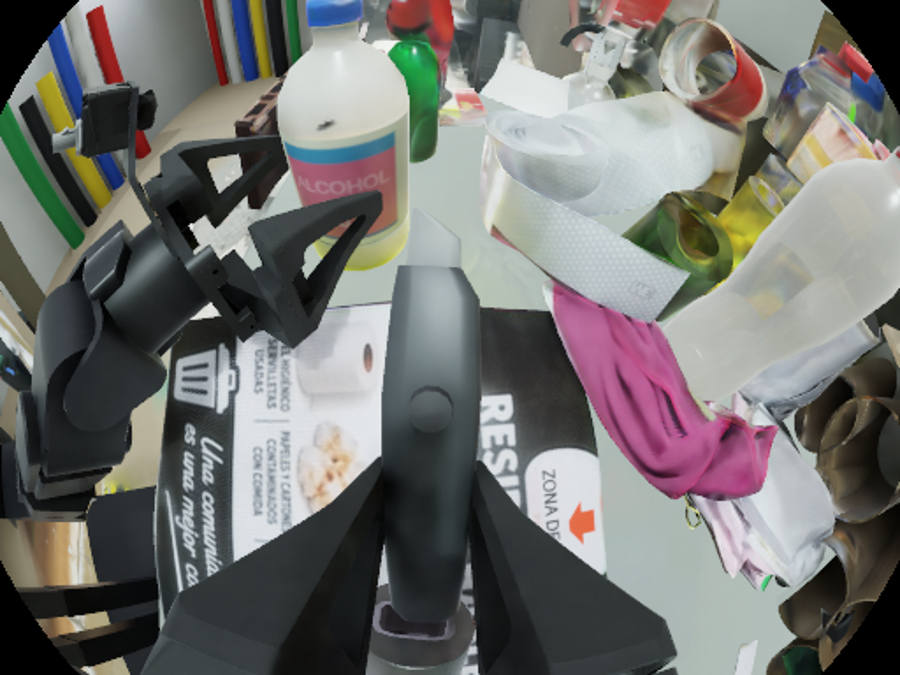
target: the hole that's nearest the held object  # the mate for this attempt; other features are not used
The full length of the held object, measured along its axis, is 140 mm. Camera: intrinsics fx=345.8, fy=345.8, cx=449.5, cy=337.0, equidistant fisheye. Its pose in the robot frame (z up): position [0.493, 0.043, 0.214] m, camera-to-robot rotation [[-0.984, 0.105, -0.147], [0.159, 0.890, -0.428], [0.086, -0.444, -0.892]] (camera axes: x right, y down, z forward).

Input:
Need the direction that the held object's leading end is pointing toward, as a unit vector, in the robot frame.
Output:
[0.14, 0.84, -0.53]

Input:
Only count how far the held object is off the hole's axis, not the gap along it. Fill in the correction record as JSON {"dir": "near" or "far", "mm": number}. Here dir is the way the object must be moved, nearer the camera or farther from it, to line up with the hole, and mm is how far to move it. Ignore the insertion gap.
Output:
{"dir": "near", "mm": 2.6}

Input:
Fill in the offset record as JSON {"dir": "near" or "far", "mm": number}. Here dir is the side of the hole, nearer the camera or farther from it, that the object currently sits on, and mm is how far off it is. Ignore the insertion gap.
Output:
{"dir": "far", "mm": 2.6}

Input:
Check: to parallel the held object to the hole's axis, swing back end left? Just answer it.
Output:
No

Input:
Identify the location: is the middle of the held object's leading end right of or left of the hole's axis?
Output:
Right

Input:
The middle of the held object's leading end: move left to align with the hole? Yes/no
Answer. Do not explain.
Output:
Yes

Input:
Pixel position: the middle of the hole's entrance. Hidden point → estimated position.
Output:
[414, 620]

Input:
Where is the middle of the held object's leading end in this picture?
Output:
[425, 613]

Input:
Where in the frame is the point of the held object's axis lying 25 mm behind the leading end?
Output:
[426, 571]

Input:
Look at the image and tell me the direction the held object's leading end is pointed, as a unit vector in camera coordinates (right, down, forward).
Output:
[-0.05, 0.99, 0.09]

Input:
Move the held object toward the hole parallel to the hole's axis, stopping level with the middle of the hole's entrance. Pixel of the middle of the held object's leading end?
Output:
[424, 616]

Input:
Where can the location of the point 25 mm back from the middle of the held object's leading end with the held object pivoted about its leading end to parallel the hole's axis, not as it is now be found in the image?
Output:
[432, 571]

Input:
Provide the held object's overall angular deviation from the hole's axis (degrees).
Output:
5
